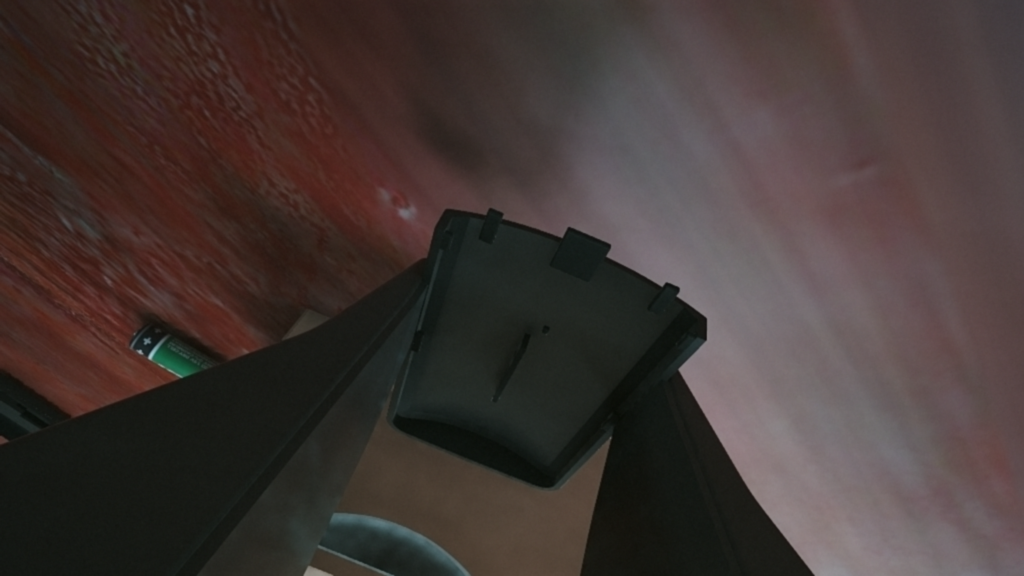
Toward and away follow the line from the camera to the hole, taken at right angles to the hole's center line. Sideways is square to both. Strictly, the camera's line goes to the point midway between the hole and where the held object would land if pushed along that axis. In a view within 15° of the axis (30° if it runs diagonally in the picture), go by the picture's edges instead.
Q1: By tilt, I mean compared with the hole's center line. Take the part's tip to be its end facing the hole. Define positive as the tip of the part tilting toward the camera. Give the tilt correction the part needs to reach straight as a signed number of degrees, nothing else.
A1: 7
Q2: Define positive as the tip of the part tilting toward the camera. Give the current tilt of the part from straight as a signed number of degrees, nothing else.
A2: -7
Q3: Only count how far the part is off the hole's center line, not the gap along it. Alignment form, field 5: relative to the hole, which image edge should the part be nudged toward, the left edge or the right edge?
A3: Left edge
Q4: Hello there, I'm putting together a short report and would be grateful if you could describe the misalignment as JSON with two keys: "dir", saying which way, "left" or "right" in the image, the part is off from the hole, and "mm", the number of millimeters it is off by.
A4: {"dir": "right", "mm": 4.3}
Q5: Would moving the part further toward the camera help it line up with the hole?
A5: Yes
